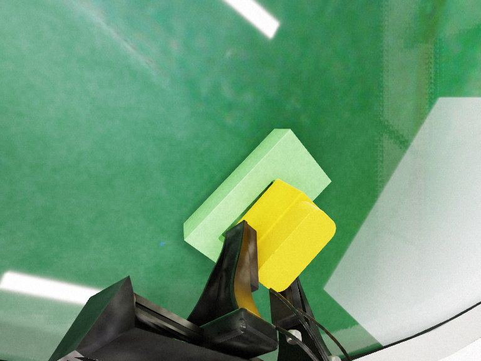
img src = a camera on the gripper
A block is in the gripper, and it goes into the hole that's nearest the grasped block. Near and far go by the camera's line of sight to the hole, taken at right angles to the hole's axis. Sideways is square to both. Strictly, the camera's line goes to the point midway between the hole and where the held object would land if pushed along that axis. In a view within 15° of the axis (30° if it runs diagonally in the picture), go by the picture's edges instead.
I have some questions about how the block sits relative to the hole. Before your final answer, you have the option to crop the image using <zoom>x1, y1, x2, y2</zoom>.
<zoom>190, 100, 370, 280</zoom>
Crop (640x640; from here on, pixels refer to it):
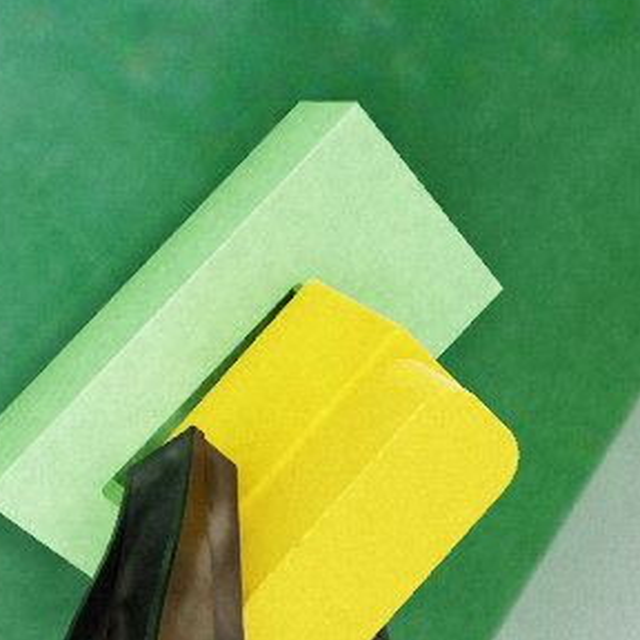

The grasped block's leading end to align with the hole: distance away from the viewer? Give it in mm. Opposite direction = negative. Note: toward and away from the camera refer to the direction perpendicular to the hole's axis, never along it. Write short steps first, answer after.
Leading end at [265, 413], hole at [247, 430]
Gap along the axis ≈ 0.5 mm
Pushed straight in, it lands at [264, 413]
Its miss has a component of 1.0 px toward the viewer
Scale that way ≈ 3.53 px/mm
Offset = 1.0 / 3.53 = 0.3 mm
Answer: 0.3

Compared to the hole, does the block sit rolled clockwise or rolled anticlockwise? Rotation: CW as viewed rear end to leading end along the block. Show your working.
Across its leading end, its midline runs from [179, 511] to [352, 316]
Matched to the hole, that would run from [175, 508] to [355, 319]
So it's rolled about 2° anticlockwise
Answer: anticlockwise

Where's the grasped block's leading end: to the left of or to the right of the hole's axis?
right

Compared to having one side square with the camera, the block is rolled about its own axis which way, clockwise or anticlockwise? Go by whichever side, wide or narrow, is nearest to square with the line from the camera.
anticlockwise

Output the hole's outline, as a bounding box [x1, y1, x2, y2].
[98, 280, 385, 570]

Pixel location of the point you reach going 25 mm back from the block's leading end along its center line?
[310, 462]

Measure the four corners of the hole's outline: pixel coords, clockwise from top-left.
[298, 280], [385, 373], [200, 570], [98, 491]

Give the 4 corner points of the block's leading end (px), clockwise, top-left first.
[311, 276], [390, 354], [222, 543], [132, 477]

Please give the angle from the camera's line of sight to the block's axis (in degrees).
33°

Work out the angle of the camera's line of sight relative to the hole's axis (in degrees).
33°

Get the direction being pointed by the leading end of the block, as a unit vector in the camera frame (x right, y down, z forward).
[-0.27, -0.25, 0.93]

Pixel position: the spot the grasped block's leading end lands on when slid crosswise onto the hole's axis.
[248, 431]
